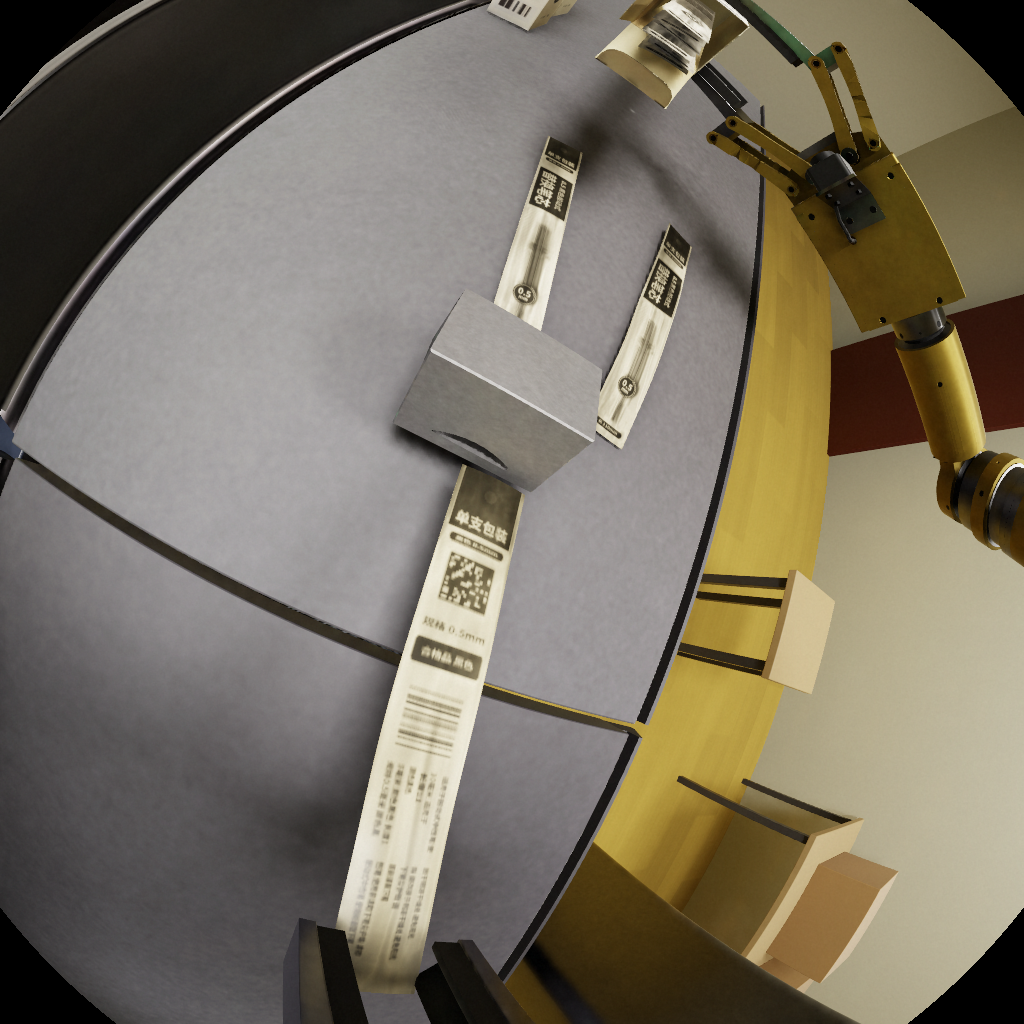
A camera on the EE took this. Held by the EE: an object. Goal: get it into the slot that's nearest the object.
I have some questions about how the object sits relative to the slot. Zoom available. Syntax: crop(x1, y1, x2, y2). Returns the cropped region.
crop(280, 320, 710, 750)
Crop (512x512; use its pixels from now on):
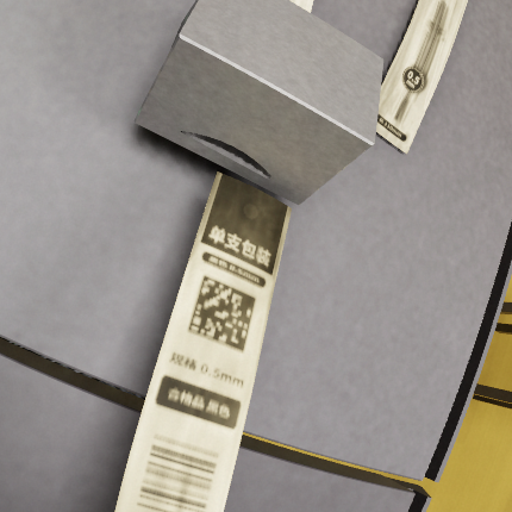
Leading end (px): (256, 189)
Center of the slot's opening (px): (229, 151)
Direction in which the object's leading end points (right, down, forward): [0.19, -0.81, 0.55]
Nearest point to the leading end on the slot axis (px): (224, 164)
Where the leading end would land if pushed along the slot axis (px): (259, 176)

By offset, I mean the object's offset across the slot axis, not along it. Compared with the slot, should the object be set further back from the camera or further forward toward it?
Further forward

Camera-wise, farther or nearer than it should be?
Farther

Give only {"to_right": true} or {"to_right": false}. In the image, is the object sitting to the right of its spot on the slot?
{"to_right": true}

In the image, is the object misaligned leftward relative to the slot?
No

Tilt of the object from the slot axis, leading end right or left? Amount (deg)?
1° left

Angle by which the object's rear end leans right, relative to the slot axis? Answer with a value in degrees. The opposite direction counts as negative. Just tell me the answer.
1

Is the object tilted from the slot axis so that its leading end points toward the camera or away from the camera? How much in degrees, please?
1° away
